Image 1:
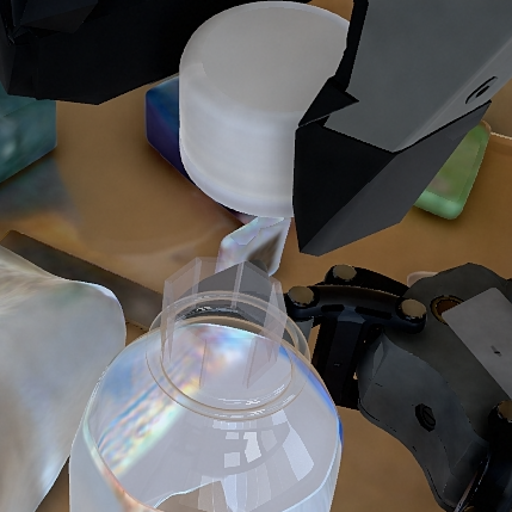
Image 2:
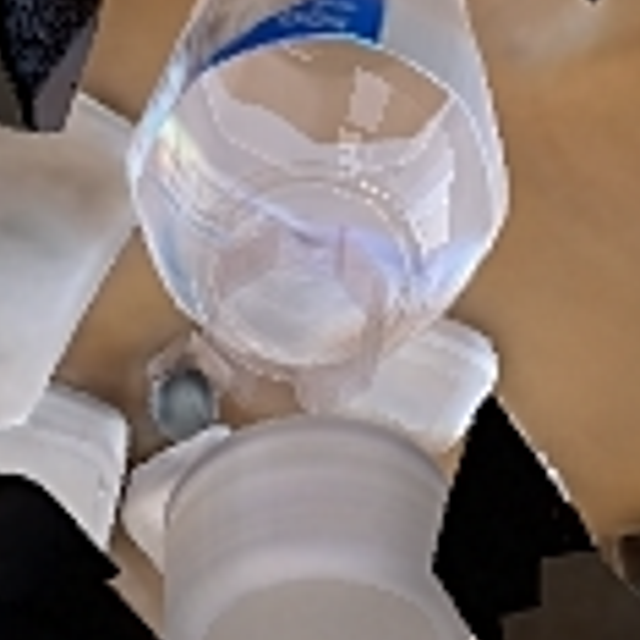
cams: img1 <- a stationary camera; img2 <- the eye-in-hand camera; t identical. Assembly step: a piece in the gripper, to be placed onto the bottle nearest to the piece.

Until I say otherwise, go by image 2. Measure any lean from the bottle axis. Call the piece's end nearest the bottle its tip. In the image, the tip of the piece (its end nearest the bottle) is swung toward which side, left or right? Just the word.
left

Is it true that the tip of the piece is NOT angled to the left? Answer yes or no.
no

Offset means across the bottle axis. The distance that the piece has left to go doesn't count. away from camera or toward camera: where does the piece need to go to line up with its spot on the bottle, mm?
away from camera, 2.5 mm

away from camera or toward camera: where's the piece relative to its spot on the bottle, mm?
toward camera, 2.5 mm

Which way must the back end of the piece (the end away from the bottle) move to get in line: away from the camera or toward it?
Toward it

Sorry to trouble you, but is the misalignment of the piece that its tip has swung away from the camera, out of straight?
No
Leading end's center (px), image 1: [274, 148]
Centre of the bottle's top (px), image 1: [225, 298]
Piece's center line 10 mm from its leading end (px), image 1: [278, 98]
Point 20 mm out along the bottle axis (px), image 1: [239, 219]
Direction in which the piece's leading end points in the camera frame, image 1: [-0.04, 0.56, 0.83]
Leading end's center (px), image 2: [310, 520]
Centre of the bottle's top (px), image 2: [291, 343]
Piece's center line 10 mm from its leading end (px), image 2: [315, 597]
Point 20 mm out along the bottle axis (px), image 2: [281, 434]
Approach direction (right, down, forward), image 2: [0.05, -0.61, 0.79]
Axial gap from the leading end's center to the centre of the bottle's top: 38.1 mm
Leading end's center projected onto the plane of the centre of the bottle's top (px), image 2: [324, 329]
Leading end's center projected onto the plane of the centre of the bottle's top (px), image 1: [242, 313]

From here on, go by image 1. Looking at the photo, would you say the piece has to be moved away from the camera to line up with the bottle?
Yes

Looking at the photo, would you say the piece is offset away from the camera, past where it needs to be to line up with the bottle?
No

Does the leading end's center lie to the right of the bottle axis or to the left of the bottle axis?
Right

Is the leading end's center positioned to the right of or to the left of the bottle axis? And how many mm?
3.6 mm right
